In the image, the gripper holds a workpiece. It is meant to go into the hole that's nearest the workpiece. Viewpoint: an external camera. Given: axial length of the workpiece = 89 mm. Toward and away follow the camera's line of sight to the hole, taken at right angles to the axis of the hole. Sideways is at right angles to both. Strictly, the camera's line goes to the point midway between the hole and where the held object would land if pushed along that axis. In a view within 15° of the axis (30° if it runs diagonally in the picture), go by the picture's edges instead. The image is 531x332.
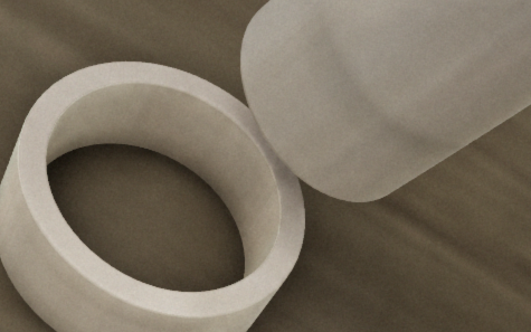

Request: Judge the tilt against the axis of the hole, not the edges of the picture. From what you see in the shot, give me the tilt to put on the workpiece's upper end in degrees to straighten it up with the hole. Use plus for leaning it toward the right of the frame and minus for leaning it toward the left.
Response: -16°
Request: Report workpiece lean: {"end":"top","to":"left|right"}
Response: {"end":"top","to":"right"}
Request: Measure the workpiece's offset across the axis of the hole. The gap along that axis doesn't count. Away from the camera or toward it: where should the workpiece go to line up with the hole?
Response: Toward it
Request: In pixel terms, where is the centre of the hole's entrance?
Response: (167, 183)
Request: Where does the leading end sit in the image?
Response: (326, 101)
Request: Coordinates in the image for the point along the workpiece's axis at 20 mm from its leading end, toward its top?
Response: (431, 24)
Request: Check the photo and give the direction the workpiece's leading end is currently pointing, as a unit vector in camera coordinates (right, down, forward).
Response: [-0.60, 0.32, 0.74]
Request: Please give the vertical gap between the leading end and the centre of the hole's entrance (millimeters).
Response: 13 mm
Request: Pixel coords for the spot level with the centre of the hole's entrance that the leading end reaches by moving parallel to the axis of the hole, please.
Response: (287, 159)
